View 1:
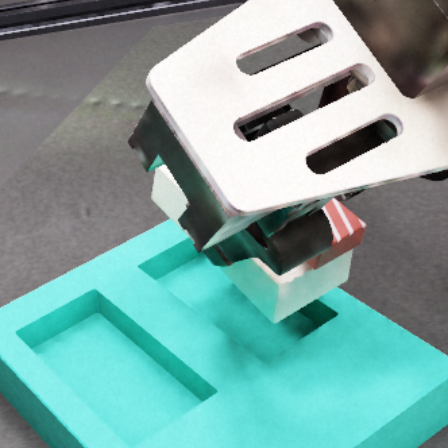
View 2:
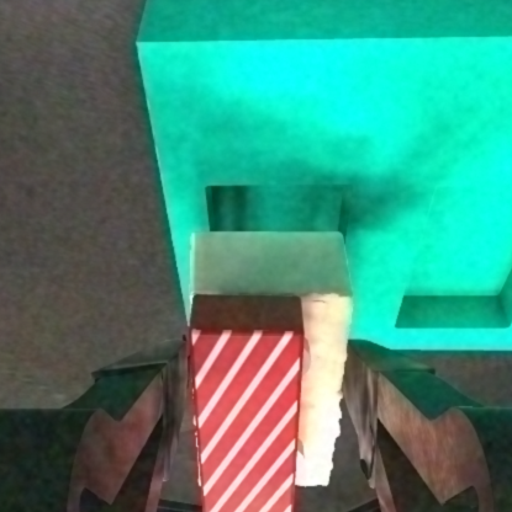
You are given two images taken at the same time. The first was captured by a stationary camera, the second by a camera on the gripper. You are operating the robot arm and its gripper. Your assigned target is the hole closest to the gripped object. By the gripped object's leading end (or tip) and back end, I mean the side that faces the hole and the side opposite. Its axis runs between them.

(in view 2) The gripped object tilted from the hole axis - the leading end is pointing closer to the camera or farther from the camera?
farther
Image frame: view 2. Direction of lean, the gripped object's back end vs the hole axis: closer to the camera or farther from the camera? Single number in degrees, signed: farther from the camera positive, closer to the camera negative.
-13
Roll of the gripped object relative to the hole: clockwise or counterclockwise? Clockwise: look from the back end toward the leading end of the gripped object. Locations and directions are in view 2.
clockwise
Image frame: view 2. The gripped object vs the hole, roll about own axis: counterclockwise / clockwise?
clockwise
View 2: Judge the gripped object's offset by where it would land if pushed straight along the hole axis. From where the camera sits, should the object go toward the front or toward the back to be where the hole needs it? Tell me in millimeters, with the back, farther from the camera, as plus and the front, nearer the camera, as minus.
+3.3 mm
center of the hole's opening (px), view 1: (232, 288)
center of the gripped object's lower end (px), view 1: (244, 240)
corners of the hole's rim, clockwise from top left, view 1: (136, 265), (207, 227), (340, 314), (264, 363)
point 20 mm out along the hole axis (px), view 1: (230, 247)
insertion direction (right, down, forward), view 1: [0.12, 0.86, 0.49]
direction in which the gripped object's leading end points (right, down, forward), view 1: [0.00, 0.76, 0.65]
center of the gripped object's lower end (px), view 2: (264, 332)
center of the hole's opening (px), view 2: (277, 266)
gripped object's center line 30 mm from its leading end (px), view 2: (265, 437)
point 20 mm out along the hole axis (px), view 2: (279, 328)
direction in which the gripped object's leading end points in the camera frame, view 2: [0.03, -0.51, 0.86]
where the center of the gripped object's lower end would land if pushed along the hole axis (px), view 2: (263, 260)
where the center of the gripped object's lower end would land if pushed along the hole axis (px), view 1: (246, 288)
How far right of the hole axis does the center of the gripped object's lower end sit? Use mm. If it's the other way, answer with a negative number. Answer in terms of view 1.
5.2
